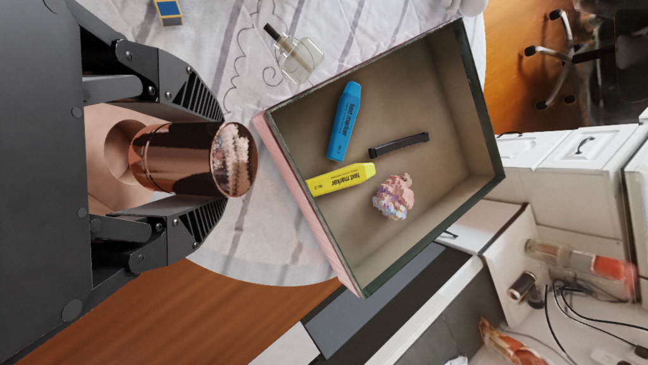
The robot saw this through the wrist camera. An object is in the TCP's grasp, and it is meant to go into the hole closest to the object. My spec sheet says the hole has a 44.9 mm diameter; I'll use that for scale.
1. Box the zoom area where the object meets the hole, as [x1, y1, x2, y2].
[0, 0, 320, 320]
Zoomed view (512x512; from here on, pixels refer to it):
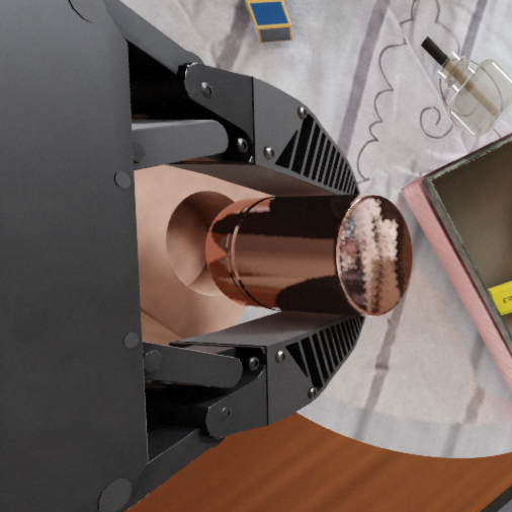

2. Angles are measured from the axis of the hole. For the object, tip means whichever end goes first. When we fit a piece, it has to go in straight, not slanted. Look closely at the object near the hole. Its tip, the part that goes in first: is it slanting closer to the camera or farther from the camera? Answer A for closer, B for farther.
B

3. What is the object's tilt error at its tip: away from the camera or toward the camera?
The tip is off by 11° away from the camera.

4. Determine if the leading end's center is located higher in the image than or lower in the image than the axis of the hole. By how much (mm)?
3.3 mm lower

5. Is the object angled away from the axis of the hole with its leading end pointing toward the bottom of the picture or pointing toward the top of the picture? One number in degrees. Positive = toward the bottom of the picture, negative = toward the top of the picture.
1

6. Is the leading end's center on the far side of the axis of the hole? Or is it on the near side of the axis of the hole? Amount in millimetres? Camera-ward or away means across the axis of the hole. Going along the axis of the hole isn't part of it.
13.9 mm to the near side

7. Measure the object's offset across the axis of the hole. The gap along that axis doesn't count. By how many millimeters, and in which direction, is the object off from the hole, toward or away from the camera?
13.9 mm toward the camera
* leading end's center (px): [258, 253]
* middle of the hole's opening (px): [214, 244]
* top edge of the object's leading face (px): [257, 198]
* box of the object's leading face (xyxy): [203, 198, 301, 307]
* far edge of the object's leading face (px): [301, 255]
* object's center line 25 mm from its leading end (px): [308, 254]
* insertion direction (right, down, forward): [-0.99, -0.05, 0.13]
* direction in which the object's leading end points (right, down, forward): [-0.95, -0.04, 0.32]
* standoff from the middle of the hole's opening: 32.0 mm
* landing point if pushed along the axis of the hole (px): [186, 250]
